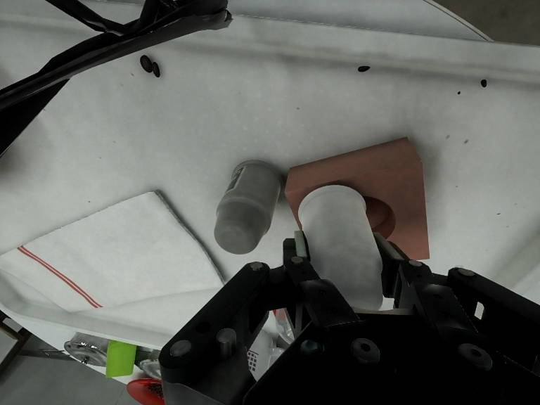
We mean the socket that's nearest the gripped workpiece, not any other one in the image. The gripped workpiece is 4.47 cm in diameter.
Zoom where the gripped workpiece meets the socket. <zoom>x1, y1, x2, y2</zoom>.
<zoom>240, 130, 460, 350</zoom>
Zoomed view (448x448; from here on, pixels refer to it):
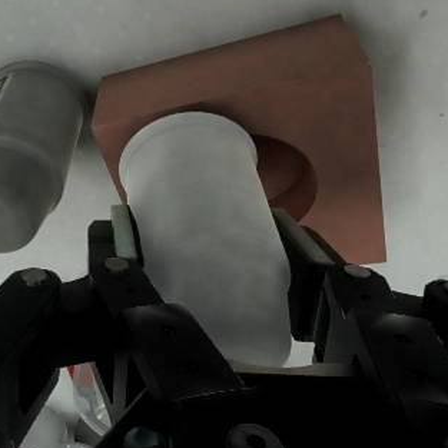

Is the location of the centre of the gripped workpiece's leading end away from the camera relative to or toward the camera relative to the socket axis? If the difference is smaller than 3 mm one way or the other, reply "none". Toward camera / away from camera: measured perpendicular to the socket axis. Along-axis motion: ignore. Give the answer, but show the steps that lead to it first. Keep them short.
Leading end at (186, 164), socket at (241, 191)
Gap along the axis ≈ 3.8 mm
Pushed straight in, it lands at (185, 157)
Its miss has a component of 38.7 px toward the camera
Scale that way ≈ 2.26 px/mm
Offset = 38.7 / 2.26 = 17.1 mm
Answer: toward

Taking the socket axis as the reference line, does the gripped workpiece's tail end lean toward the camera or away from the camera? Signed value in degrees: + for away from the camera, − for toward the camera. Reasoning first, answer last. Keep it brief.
If it were straight, the gripped workpiece would be seen about 38° from end-on
It's seen about 41° from end-on
Its tail end leans 41 - 38 = 3° away from the camera, so its leading end points toward the camera
Answer: 3

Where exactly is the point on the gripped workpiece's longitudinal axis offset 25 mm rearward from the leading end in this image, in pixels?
(197, 218)

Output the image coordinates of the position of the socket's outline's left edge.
(169, 196)

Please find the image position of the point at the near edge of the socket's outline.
(237, 134)

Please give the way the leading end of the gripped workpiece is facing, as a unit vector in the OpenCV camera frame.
[0.05, -0.62, 0.79]

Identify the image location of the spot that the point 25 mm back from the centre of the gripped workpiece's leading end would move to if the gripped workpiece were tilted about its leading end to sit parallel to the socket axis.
(187, 215)
